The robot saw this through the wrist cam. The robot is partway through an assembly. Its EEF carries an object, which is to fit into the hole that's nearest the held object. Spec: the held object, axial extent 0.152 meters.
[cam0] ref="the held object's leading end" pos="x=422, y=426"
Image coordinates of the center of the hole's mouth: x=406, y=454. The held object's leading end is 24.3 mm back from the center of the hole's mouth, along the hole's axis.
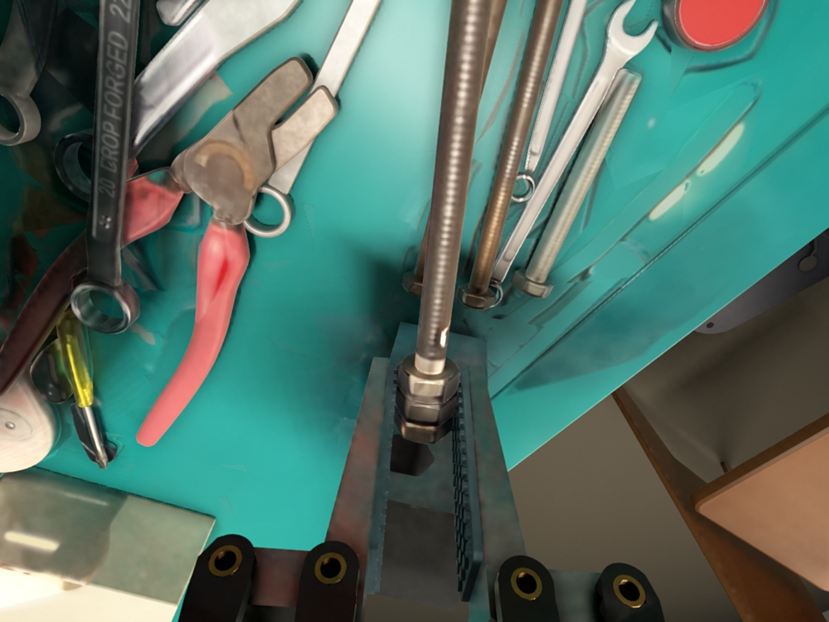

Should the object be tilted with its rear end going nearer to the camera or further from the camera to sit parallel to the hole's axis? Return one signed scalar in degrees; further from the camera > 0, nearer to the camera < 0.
-3
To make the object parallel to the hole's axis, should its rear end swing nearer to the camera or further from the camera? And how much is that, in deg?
Nearer, 3°
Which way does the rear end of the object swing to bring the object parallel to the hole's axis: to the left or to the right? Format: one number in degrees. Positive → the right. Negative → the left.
6
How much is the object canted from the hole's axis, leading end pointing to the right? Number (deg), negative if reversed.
6
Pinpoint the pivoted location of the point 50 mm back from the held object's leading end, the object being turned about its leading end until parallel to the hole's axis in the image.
x=456, y=289
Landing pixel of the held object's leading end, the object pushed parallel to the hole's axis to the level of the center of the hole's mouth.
x=409, y=478
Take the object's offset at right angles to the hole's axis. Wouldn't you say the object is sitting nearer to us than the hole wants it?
Yes
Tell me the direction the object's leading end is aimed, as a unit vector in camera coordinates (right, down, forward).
[-0.09, 0.89, 0.44]
